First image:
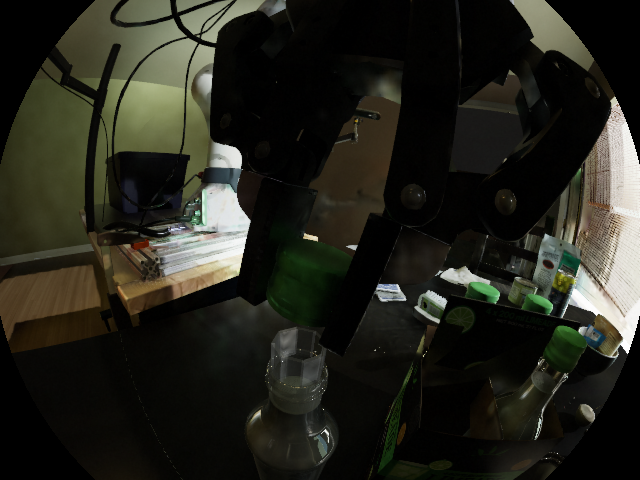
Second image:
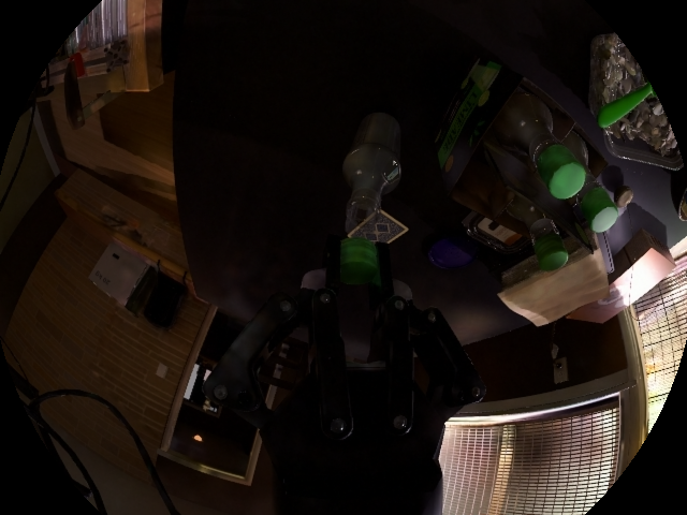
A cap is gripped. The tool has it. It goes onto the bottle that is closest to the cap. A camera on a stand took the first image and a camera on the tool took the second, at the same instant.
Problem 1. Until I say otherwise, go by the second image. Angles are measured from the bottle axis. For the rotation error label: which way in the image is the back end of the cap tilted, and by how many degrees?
Right, 11.5°
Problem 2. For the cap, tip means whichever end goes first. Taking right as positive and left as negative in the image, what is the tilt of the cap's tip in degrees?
-11.5°
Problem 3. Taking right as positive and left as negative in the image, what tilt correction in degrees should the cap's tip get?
11.5°
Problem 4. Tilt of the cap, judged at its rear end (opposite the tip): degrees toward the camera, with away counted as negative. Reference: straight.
2.3°
